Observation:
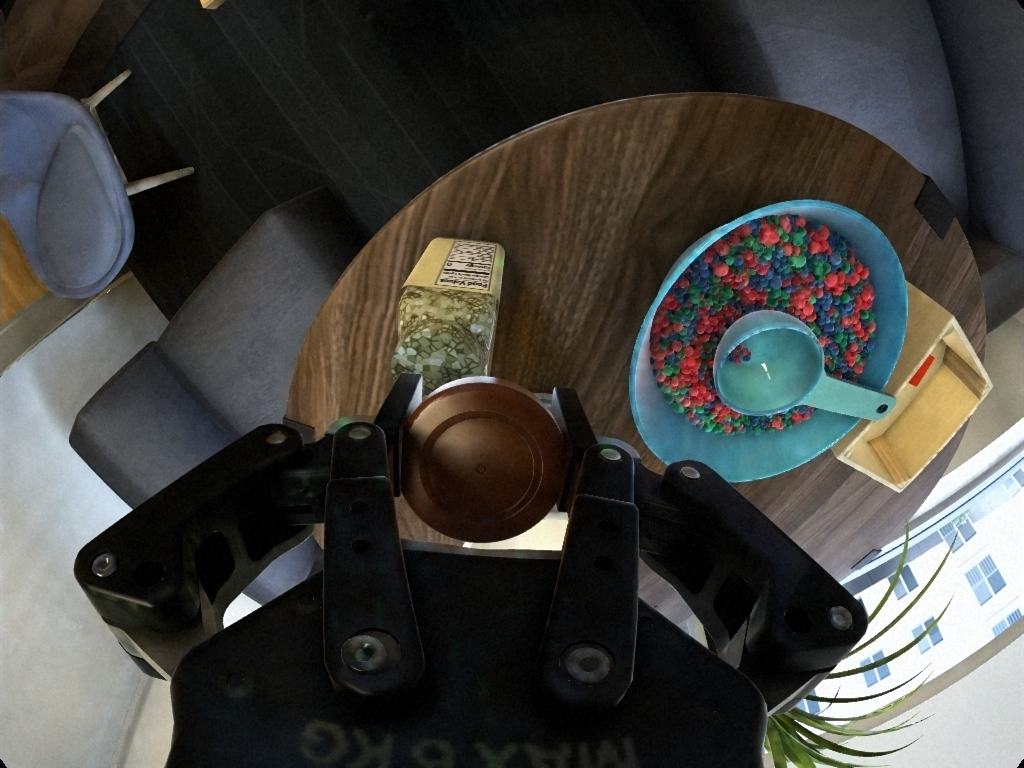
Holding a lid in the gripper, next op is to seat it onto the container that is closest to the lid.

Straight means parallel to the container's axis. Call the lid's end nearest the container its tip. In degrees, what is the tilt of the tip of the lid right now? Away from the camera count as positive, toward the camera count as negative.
+26°
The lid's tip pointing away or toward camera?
away
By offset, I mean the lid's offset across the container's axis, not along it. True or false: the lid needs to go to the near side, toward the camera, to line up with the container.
False
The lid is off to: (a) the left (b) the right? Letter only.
b
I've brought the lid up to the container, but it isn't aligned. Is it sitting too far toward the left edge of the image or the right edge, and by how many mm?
The right edge, 20.1 mm
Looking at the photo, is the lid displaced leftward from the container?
No
